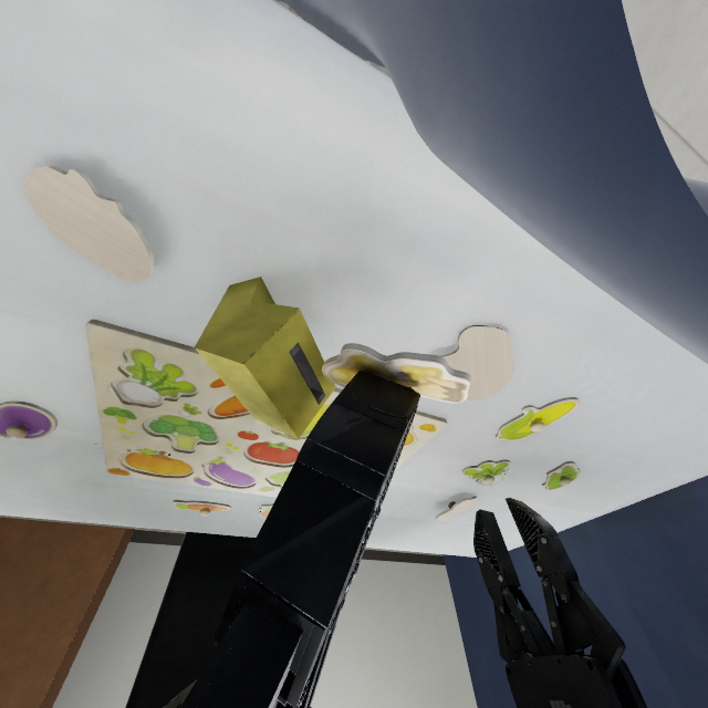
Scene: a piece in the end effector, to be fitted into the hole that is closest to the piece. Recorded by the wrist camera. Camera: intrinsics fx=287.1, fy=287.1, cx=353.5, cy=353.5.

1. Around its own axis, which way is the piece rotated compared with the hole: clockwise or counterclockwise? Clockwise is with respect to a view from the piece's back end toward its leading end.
counterclockwise

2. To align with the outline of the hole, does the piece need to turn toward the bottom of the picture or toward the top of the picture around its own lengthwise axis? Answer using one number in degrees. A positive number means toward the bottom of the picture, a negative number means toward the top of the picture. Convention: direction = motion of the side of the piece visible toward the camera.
-16.2

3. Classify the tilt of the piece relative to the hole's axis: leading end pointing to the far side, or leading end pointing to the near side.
far side

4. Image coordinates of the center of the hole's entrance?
(309, 375)

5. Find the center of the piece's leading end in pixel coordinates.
(330, 377)

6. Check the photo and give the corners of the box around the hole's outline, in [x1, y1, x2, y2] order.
[292, 348, 323, 400]

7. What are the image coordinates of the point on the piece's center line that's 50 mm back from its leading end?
(422, 377)

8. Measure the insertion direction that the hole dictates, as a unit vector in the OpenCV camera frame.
[-0.83, -0.19, 0.53]

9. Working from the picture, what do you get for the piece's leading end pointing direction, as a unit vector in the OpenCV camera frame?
[-0.76, 0.05, 0.65]

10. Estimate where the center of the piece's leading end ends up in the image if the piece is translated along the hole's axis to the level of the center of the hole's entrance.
(309, 371)
